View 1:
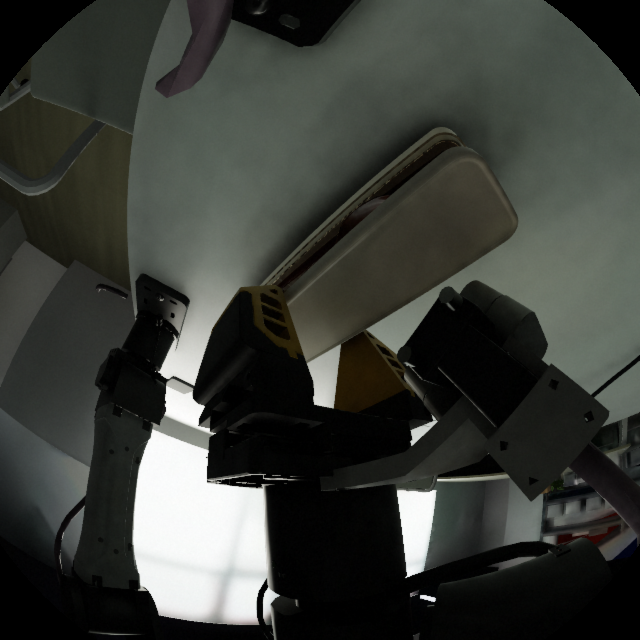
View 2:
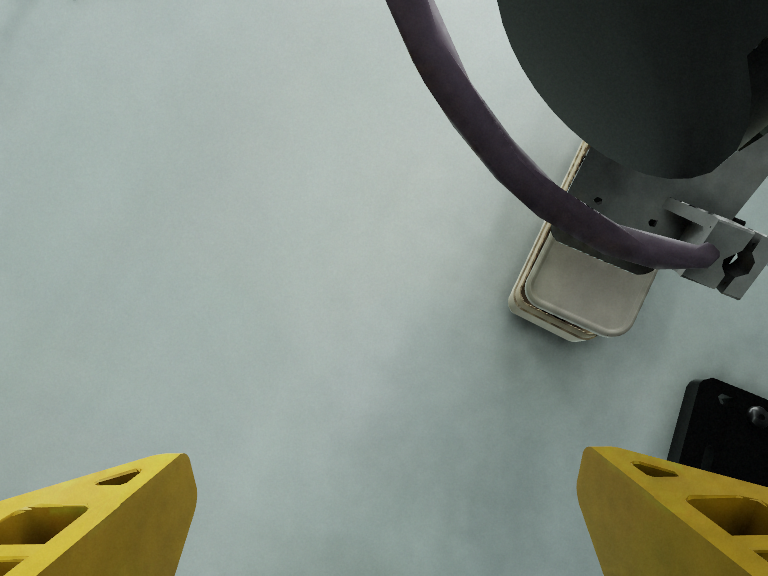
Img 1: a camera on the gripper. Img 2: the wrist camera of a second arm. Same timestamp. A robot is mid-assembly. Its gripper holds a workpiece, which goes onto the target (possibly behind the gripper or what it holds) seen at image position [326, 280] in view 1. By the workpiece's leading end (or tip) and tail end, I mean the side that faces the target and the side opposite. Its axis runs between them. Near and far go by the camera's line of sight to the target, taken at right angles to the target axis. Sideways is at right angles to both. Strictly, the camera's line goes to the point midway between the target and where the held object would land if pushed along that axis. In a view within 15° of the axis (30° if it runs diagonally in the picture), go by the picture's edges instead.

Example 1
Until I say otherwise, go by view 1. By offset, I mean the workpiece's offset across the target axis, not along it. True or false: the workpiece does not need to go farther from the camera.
False
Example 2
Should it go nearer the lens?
No
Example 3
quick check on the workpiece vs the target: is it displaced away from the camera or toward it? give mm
toward the camera, 2.2 mm
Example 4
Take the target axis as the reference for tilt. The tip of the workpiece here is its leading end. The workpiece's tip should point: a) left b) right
b
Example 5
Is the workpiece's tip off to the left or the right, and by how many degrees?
The left, 12°
